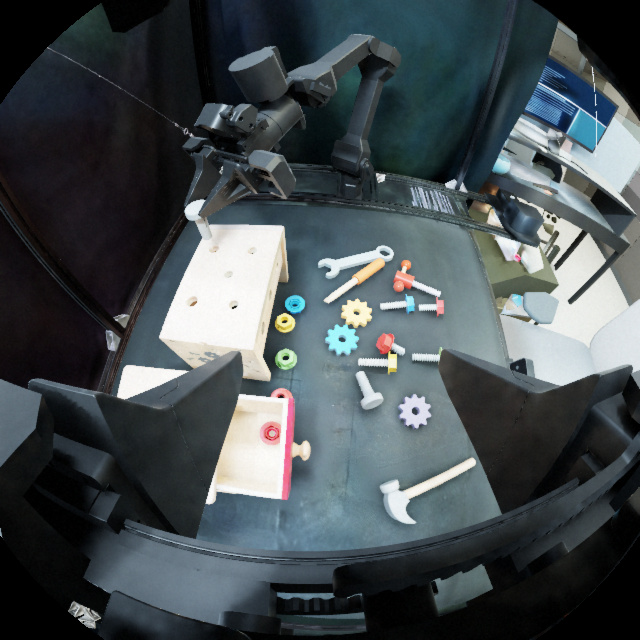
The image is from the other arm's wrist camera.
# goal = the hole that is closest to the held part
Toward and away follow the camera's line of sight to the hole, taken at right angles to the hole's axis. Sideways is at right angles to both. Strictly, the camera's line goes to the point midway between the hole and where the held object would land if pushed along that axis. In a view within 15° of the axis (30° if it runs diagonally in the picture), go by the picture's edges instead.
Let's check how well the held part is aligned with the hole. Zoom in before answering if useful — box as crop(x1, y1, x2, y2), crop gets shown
crop(160, 180, 260, 280)
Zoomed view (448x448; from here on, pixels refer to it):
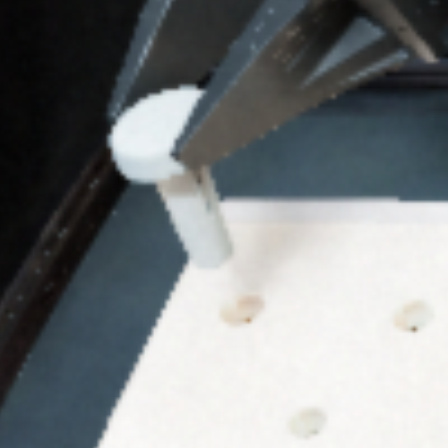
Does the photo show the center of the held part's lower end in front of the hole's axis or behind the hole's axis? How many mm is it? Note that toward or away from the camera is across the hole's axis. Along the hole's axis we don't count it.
Can't tell exactly from this view: somewhere between 6 mm in front and 5 mm behind. A closer look or another angle would help.
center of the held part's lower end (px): (213, 256)
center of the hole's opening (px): (242, 308)
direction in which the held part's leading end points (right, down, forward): [-0.01, 0.50, 0.87]
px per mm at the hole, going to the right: 3.0
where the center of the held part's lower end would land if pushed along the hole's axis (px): (234, 312)
